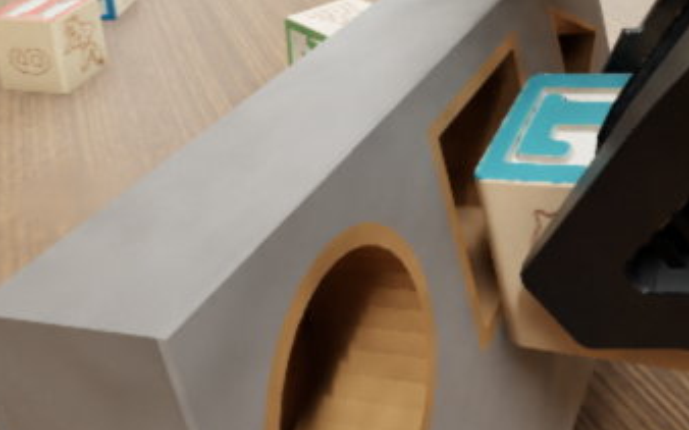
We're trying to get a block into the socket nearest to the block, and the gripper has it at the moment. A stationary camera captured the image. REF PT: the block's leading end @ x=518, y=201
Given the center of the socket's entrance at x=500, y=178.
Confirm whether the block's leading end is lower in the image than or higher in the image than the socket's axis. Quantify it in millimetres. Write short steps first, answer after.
Leading end at x=518, y=201, socket at x=500, y=178
Gap along the axis ≈ 2.2 mm
Pushed straight in, it lands at x=505, y=201
Its miss has a component of 22.6 px toward the bottom of the picture
Scale that way ≈ 6.47 px/mm
Offset = 22.6 / 6.47 = 3.5 mm
=> 3.5 mm lower

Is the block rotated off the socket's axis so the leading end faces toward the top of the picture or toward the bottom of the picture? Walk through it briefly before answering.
Leading end at x=518, y=201
10 mm back along its center line: x=580, y=206
If it were straight, that would be at x=579, y=203
The difference has a component of 2.9 px toward the bottom of the picture
At about 6.75 px/mm, that's 2.9 / 6.75 = 0.4 mm
Its back end leans asin(0.4 / 10) = 2° that way, so its leading end points toward the top of the picture
=> up

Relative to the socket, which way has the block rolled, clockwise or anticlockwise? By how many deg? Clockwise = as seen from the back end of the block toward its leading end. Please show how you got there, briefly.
Across its leading end, its midline runs from x=501, y=120 to x=534, y=277
Matched to the socket, that would run from x=504, y=116 to x=532, y=282
So it's rolled about 5° anticlockwise
=> 5 degrees anticlockwise

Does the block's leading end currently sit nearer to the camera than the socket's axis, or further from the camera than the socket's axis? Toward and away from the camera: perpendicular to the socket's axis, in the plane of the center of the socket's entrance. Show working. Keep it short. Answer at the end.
Leading end at x=518, y=201, socket at x=500, y=178
Gap along the axis ≈ 2.2 mm
Pushed straight in, it lands at x=505, y=201
Its miss has a component of 5.5 px further from the camera
Scale that way ≈ 2.48 px/mm
Offset = 5.5 / 2.48 = 2.2 mm
=> further

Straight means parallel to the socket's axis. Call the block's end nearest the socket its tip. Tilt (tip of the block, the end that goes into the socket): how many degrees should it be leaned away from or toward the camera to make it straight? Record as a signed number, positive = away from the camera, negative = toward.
2°
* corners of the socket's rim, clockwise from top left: x=512, y=48, x=548, y=210, x=485, y=329, x=437, y=137
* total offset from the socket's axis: 4.1 mm
